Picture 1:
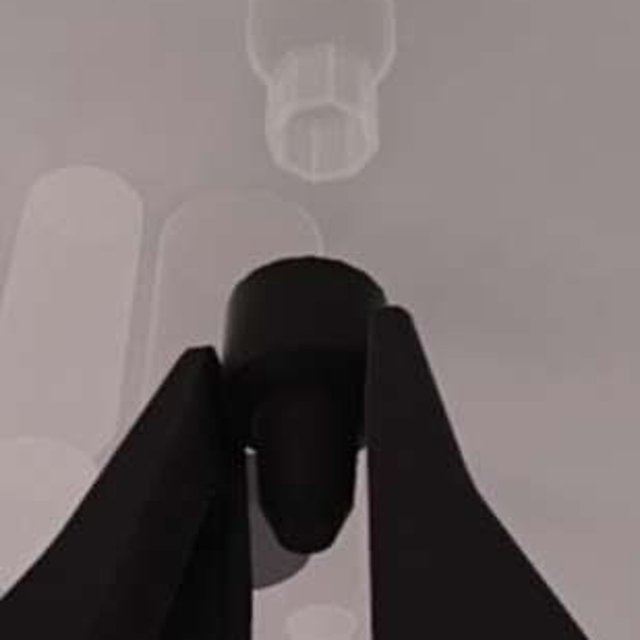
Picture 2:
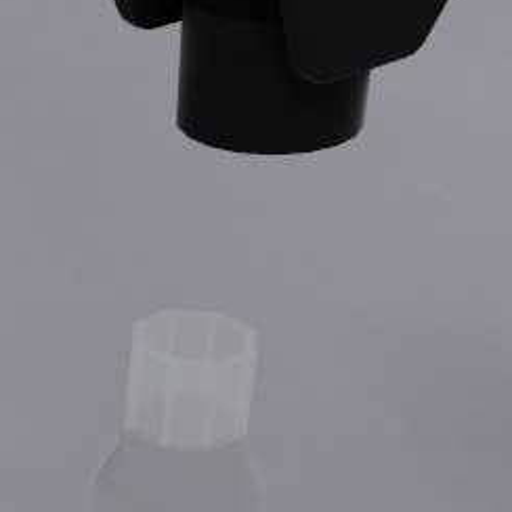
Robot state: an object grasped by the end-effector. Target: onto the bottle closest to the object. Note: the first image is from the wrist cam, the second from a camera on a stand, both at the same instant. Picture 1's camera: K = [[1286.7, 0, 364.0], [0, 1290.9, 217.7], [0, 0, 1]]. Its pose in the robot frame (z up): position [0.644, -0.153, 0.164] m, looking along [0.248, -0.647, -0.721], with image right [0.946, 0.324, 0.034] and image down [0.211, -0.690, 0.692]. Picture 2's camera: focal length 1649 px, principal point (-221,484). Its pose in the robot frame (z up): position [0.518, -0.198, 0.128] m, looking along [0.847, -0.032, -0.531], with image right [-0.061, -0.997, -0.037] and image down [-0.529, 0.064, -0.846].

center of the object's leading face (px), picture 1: (308,316)
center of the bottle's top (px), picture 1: (321,140)
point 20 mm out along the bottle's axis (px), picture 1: (323,258)
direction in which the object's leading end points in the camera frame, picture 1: [-0.01, -0.66, 0.76]
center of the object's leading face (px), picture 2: (268,120)
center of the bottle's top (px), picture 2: (195,337)
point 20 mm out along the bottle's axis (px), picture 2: (214,163)
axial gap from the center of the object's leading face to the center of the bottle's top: 0.0244 m
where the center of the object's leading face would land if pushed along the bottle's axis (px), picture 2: (241,335)
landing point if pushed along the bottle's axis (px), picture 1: (307,169)
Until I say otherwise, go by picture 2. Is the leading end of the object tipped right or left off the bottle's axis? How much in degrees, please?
right, 2°
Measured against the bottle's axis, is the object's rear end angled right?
no
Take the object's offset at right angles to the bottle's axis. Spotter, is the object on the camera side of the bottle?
No
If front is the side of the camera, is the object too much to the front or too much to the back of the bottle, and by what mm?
Too much to the back, 1.4 mm.
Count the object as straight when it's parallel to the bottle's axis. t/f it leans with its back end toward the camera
true
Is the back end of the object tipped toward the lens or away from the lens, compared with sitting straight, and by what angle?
Toward the lens, 3°
